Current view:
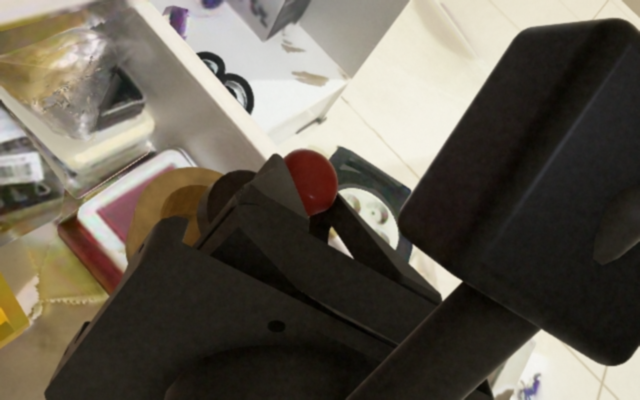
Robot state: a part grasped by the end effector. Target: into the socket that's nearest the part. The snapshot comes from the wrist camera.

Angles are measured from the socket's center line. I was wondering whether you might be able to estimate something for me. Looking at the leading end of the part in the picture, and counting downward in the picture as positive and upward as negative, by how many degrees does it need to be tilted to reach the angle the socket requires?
+10°
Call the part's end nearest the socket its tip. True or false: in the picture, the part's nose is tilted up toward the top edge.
True
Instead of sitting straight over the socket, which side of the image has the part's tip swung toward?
Left
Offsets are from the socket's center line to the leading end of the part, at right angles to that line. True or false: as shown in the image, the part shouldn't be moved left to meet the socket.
False
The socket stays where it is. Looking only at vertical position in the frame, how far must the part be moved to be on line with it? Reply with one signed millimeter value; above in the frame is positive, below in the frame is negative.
+17.7 mm
